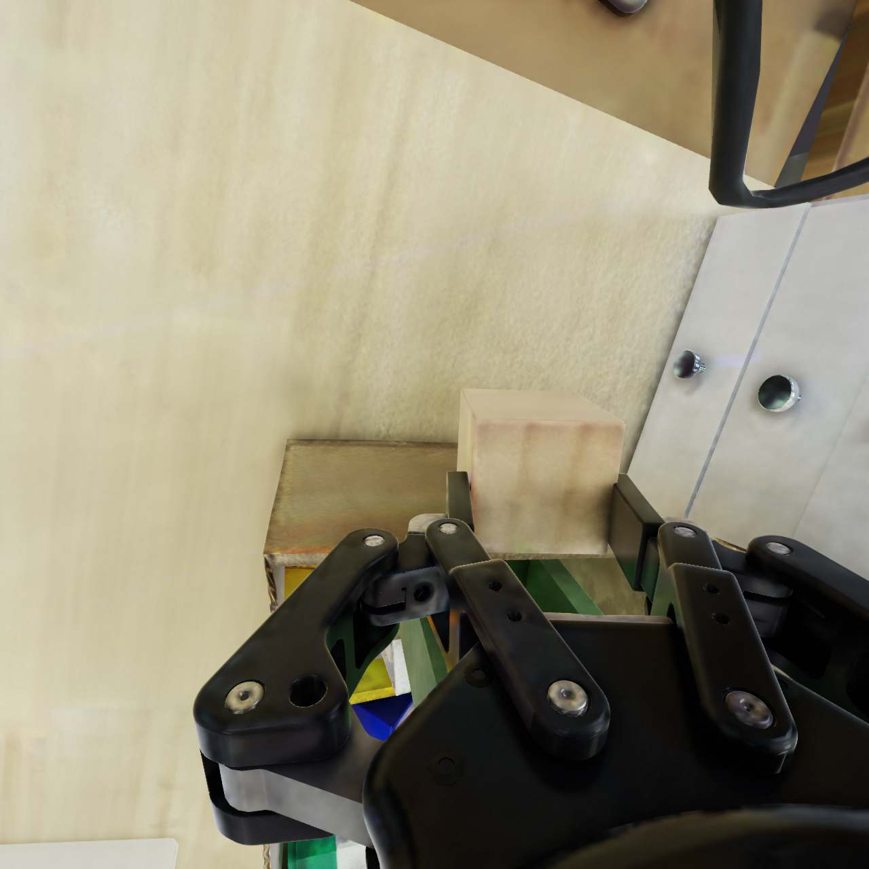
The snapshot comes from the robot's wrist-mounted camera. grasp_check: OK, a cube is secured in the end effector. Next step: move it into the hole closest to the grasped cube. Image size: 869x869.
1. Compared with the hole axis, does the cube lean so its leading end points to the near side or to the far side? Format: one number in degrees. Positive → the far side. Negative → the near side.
-0.4
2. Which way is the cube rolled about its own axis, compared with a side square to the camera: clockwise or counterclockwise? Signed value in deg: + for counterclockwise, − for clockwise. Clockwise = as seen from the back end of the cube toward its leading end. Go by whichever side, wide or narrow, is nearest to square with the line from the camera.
13.7
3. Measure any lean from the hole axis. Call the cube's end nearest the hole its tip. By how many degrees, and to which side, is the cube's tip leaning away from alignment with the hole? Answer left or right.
3.3 degrees, right
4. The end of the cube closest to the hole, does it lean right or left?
It leans right.
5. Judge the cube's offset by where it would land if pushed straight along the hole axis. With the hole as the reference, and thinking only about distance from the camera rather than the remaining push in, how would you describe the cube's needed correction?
Closer to the camera
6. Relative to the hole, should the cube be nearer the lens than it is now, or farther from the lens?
Nearer
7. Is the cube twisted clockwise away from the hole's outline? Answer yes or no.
Yes
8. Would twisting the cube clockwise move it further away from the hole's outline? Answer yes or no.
Yes
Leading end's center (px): (521, 520)
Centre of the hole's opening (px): (499, 586)
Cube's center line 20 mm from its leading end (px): (526, 471)
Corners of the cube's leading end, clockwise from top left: (455, 493), (563, 495), (607, 555), (466, 553)
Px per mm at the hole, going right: 2.6
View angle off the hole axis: 57.0°
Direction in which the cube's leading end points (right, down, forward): [-0.03, 0.96, 0.27]
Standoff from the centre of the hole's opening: 27.7 mm
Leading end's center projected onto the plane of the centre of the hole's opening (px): (512, 582)
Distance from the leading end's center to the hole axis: 6.4 mm
